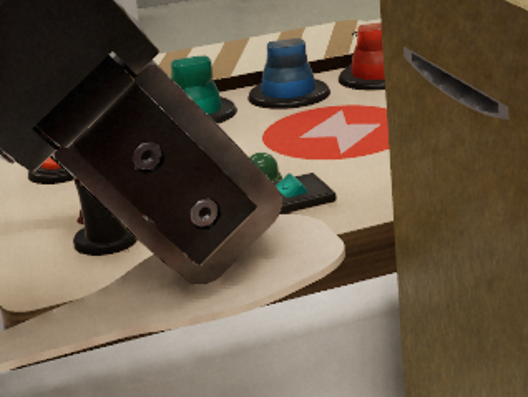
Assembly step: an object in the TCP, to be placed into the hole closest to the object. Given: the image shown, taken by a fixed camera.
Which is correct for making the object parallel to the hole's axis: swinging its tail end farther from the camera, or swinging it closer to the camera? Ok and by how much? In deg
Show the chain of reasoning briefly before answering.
If it were straight, the object would be seen about 71° from end-on
It's seen about 75° from end-on
Its tail end leans 75 - 71 = 4° farther from the camera, so its leading end points closer to the camera
=> Closer, 4°
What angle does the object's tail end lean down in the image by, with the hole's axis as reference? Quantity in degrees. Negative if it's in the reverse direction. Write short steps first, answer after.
Leading end at [334, 235]
50 mm back along its center line: [47, 330]
If it were straight, that would be at [45, 309]
The difference has a component of 21.8 px down in the image
At about 6.25 px/mm, that's 21.8 / 6.25 = 3.5 mm
Its tail end leans asin(3.5 / 50) = 4° that way, so its leading end points up in the image
=> 4
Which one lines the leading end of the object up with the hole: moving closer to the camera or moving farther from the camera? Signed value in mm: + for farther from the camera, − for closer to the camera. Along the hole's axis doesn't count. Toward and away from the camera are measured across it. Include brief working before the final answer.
Leading end at [334, 235], hole at [453, 86]
Gap along the axis ≈ 19.3 mm
Pushed straight in, it lands at [432, 209]
Its miss has a component of 47.7 px farther from the camera
Scale that way ≈ 2.3 px/mm
Offset = 47.7 / 2.3 = 20.7 mm
=> -20.7
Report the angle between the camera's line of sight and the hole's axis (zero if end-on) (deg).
65°
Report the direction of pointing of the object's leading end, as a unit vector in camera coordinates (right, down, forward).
[0.88, -0.25, 0.41]
